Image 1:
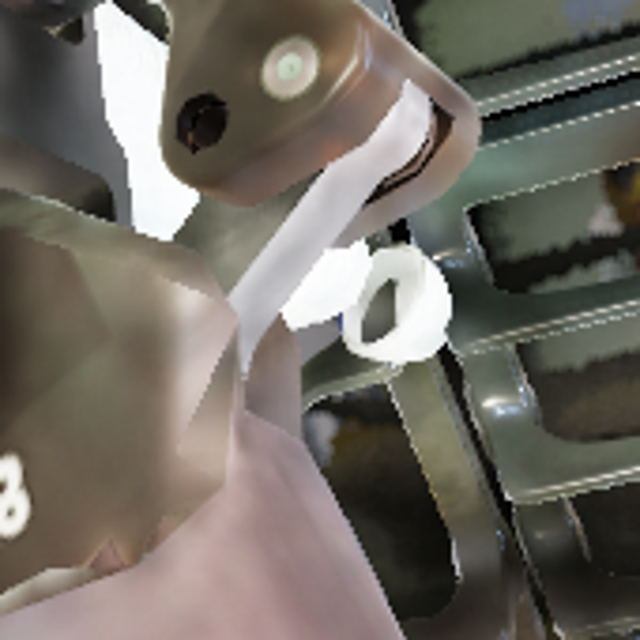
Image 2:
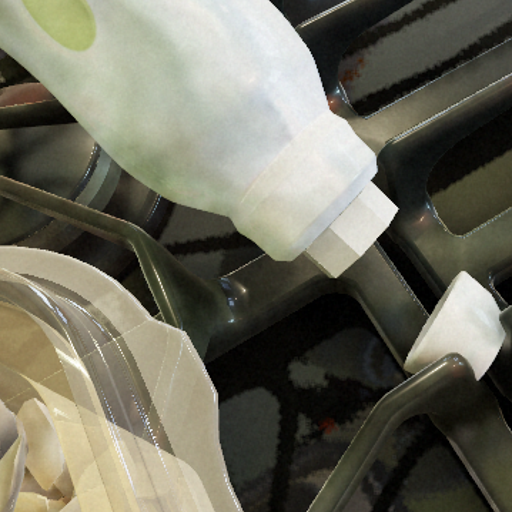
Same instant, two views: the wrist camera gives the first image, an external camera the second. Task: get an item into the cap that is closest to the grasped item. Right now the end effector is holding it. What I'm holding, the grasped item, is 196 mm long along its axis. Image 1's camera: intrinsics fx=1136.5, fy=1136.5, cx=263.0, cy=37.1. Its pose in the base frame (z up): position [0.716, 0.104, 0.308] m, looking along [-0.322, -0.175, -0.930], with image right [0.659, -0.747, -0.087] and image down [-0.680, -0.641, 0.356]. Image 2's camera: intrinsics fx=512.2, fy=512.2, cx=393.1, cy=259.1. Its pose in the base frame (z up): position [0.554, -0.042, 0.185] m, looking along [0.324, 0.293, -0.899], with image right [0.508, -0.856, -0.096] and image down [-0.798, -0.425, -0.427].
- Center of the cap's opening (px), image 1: x=379, y=296
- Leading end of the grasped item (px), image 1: x=326, y=268
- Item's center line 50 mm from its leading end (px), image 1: x=198, y=200
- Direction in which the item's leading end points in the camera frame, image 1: [0.60, 0.43, 0.68]
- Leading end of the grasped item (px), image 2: x=363, y=243
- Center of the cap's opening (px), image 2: x=431, y=318
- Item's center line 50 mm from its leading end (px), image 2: x=217, y=104
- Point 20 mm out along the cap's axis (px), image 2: x=370, y=281
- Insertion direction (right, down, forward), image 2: [0.85, 0.52, -0.06]
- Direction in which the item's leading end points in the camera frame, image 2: [0.71, 0.68, 0.19]
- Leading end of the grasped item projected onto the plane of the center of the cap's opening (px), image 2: x=448, y=295
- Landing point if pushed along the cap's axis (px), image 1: x=400, y=315

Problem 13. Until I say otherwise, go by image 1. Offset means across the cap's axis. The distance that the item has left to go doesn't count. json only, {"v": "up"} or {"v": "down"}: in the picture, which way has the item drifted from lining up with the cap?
{"v": "down"}

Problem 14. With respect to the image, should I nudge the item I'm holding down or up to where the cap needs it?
up

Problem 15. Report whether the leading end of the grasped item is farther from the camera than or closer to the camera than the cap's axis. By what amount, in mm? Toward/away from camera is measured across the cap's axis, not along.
Closer, 11.9 mm

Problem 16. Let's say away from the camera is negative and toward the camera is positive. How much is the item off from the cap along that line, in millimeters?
+11.9 mm

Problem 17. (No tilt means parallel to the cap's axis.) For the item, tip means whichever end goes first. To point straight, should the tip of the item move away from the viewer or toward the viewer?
toward
